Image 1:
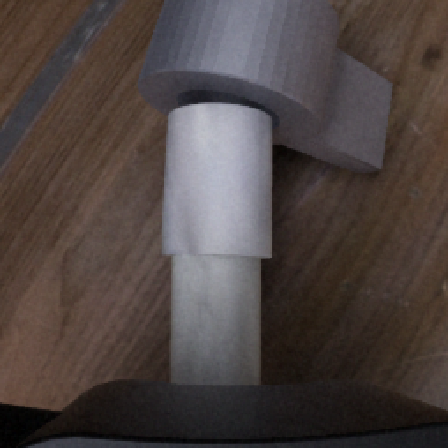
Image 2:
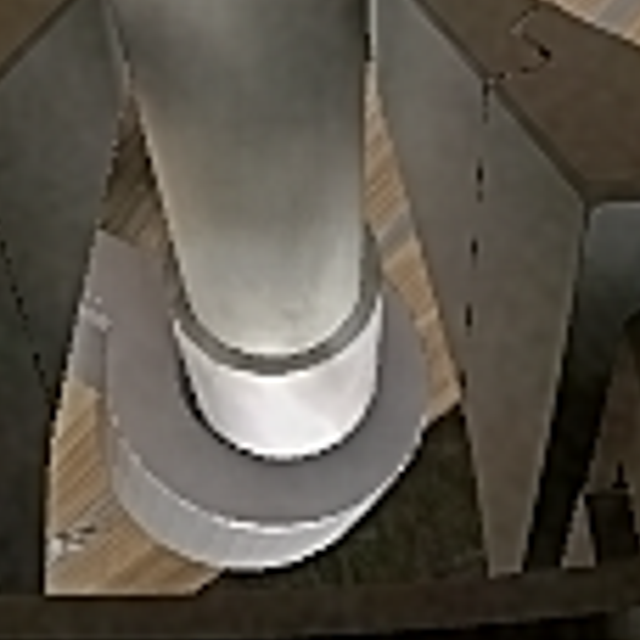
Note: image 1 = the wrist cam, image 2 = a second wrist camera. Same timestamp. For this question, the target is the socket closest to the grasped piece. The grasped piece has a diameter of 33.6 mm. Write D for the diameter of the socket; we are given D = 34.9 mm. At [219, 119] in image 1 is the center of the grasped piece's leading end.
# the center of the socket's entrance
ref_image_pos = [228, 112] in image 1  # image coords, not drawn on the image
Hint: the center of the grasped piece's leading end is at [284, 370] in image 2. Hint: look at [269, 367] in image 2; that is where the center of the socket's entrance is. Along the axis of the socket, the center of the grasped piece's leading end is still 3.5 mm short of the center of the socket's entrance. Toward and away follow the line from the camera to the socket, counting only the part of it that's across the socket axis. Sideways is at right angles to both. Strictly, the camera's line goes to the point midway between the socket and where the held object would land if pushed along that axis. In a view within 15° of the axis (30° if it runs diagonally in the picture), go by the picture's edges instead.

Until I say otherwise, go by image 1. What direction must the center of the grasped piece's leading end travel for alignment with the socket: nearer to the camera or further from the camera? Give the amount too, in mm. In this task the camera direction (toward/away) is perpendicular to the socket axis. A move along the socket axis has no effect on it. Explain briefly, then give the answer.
Image 1: leading end at [219, 119], socket at [228, 112]
Image 2: leading end at [284, 370], socket at [269, 367]
Let g be the gap along the axis, d the offset away from image 1's camera, and s the offset to the right in image 1
s ≈ -2.1 mm
In image 1 it looks 2.8 mm out along the axis: 0.95 g + 0.31 d = 2.8
In image 2 it looks 0.6 mm out along the axis: 0.37 g + 0.85 d - 0.38 s = 0.6
Solving: g = 3.5 mm, d = -1.8 mm
Answer: 1.8 mm further
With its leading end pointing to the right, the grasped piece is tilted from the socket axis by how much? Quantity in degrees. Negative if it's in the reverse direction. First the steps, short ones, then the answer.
Leading end at [219, 119]
50 mm back along its center line: [216, 276]
If it were straight, that would be at [182, 271]
The difference has a component of 33.4 px to the right
At about 3.32 px/mm, that's 33.4 / 3.32 = 10.1 mm
Its back end leans asin(10.1 / 50) = 12° that way, so its leading end points to the left
Answer: -12
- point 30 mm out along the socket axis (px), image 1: [206, 200]
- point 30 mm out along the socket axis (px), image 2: [297, 306]
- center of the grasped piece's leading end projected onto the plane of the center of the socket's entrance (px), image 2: [281, 376]
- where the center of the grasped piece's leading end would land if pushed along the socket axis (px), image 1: [222, 109]
